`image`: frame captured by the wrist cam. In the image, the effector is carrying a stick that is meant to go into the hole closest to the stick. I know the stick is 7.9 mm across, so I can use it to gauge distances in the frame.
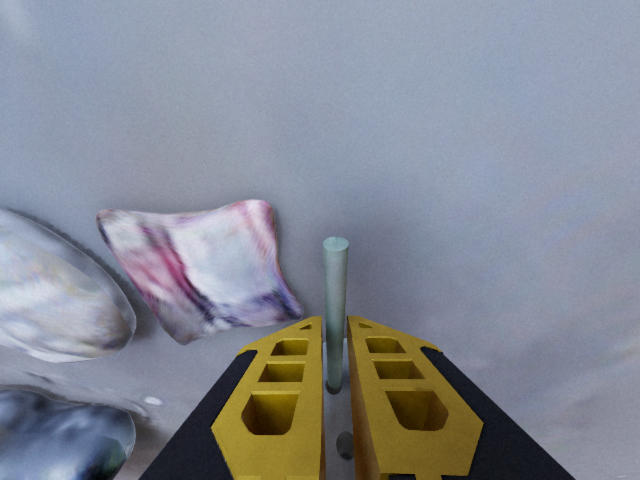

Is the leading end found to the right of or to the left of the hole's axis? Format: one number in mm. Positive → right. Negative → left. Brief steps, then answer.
Leading end at (334, 380), hole at (333, 385)
Gap along the axis ≈ 0.8 mm
Pushed straight in, it lands at (334, 381)
Its miss has a component of 0.9 px right
Scale that way ≈ 1.74 px/mm
Offset = 0.9 / 1.74 = 0.5 mm
Final answer: +0.5

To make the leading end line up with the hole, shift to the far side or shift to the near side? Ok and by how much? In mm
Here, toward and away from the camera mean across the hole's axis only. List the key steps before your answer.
Leading end at (334, 380), hole at (333, 385)
Gap along the axis ≈ 0.8 mm
Pushed straight in, it lands at (334, 381)
Its miss has a component of 3.5 px to the far side
Scale that way ≈ 1.94 px/mm
Offset = 3.5 / 1.94 = 1.8 mm
Final answer: Near side, 1.8 mm

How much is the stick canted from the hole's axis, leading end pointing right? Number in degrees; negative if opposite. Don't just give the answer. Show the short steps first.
Leading end at (334, 380)
50 mm back along its center line: (334, 330)
If it were straight, that would be at (332, 323)
The difference has a component of 2.1 px right
At about 2.25 px/mm, that's 2.1 / 2.25 = 0.9 mm
Its tail end leans asin(0.9 / 50) = 1° that way, so its leading end points left
Final answer: -1

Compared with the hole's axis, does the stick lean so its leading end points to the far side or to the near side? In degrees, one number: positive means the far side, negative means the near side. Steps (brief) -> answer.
Leading end at (334, 380)
50 mm back along its center line: (334, 330)
If it were straight, that would be at (332, 323)
The difference has a component of 6.9 px to the near side
At about 1.95 px/mm, that's 6.9 / 1.95 = 3.5 mm
Its tail end leans asin(3.5 / 50) = 4° that way, so its leading end points to the far side
Final answer: +4
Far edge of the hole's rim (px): (333, 375)
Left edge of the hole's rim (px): (325, 385)
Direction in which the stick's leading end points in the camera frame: [0.04, 0.83, 0.56]
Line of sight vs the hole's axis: 25°
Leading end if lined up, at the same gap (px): (333, 384)
